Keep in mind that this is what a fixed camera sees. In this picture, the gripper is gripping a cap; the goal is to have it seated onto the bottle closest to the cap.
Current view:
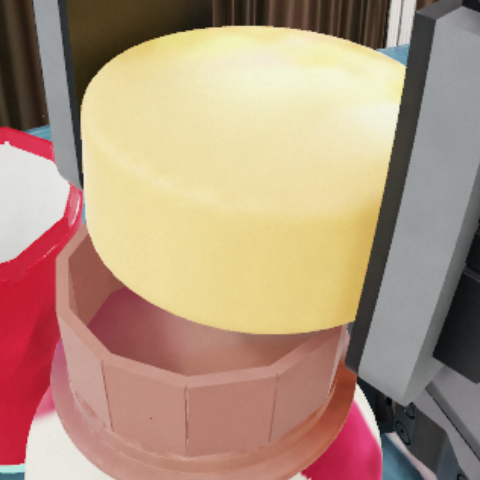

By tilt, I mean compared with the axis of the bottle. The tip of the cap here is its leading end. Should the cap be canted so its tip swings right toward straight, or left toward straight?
Right
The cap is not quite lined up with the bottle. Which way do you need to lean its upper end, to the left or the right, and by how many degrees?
To the left, 2°
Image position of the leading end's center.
[254, 220]
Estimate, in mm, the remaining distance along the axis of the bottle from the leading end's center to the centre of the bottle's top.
2.3 mm
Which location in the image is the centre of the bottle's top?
[205, 265]
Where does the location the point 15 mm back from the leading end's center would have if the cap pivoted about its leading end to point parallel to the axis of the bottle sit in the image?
[260, 102]
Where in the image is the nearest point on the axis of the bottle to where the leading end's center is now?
[205, 249]
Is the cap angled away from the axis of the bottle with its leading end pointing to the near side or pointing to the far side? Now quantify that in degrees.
Near side, 2°
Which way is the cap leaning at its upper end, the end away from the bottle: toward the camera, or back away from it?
Back away from it
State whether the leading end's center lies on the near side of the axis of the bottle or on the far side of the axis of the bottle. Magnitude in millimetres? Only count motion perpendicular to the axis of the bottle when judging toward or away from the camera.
Far side, 5.4 mm
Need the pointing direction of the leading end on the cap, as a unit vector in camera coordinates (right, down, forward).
[0.00, 0.82, 0.57]
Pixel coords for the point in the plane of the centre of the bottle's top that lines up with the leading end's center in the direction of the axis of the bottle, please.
[253, 235]
